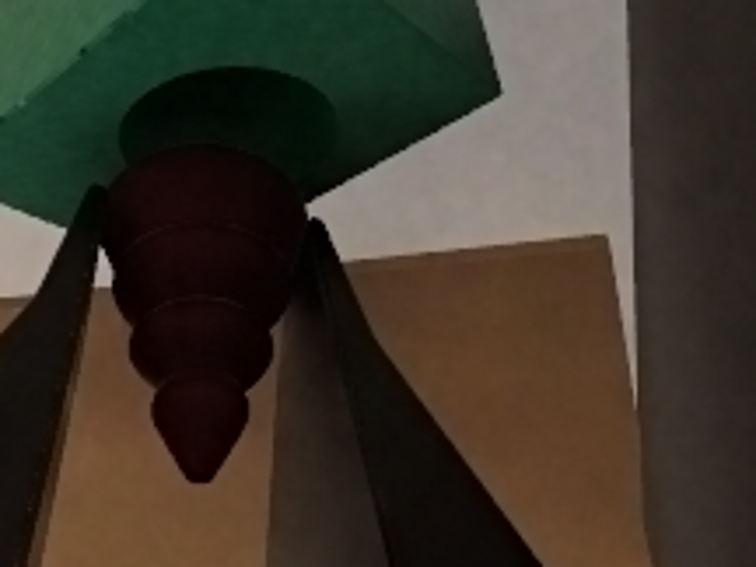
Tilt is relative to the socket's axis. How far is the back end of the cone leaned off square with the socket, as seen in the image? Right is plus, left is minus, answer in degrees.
-3°

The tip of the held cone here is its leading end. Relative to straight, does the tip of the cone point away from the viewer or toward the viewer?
away

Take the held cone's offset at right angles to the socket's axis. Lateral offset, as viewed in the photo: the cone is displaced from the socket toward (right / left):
Left

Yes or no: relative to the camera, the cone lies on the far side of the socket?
Yes

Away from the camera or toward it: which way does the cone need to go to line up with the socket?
toward
